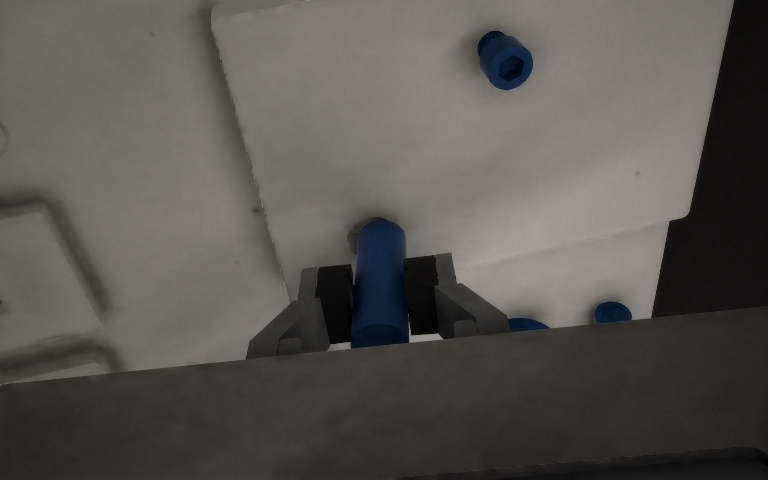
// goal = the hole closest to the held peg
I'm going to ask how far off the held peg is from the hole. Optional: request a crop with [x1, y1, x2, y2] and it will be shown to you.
[300, 180, 490, 370]
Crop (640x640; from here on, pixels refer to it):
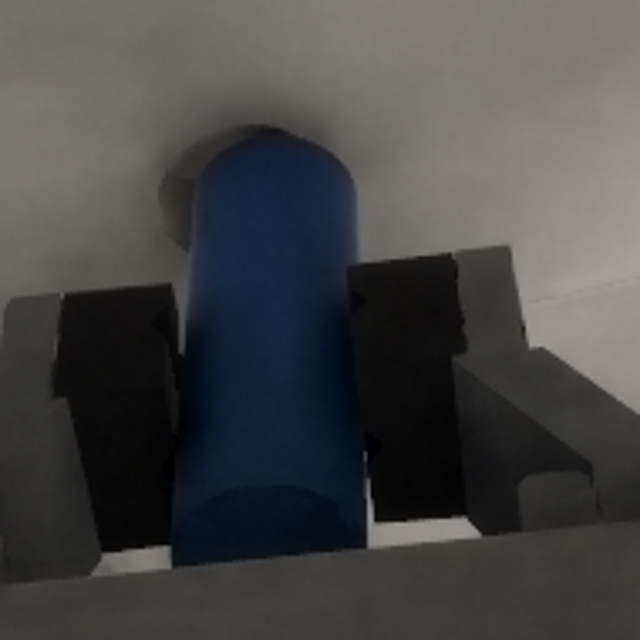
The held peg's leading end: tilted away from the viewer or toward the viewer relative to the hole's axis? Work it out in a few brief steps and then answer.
If it were straight, the held peg would be seen about 40° from end-on
It's seen about 35° from end-on
Its tail end leans 40 - 35 = 5° toward the viewer, so its leading end points away from the viewer
=> away
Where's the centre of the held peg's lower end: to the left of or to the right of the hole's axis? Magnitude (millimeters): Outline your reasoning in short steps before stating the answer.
Leading end at (275, 199), hole at (241, 195)
Gap along the axis ≈ 3.5 mm
Pushed straight in, it lands at (268, 178)
Its miss has a component of 30.8 px to the right
Scale that way ≈ 10.05 px/mm
Offset = 30.8 / 10.05 = 3.1 mm
=> 3.1 mm right
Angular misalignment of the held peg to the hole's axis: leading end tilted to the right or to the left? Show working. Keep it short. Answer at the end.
Leading end at (275, 199)
30 mm back along its center line: (273, 397)
If it were straight, that would be at (346, 404)
The difference has a component of 66.9 px to the left
At about 11.37 px/mm, that's 66.9 / 11.37 = 5.9 mm
Its tail end leans asin(5.9 / 30) = 11° that way, so its leading end points to the right
=> right
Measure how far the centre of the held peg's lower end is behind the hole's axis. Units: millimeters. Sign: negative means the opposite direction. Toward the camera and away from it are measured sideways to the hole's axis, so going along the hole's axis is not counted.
-0.9
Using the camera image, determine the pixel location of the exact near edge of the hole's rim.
(220, 131)
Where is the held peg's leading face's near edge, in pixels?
(255, 133)
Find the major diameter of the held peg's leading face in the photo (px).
163
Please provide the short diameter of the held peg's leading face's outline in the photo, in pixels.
133
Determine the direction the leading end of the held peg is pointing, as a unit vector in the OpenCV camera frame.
[0.01, -0.58, 0.82]
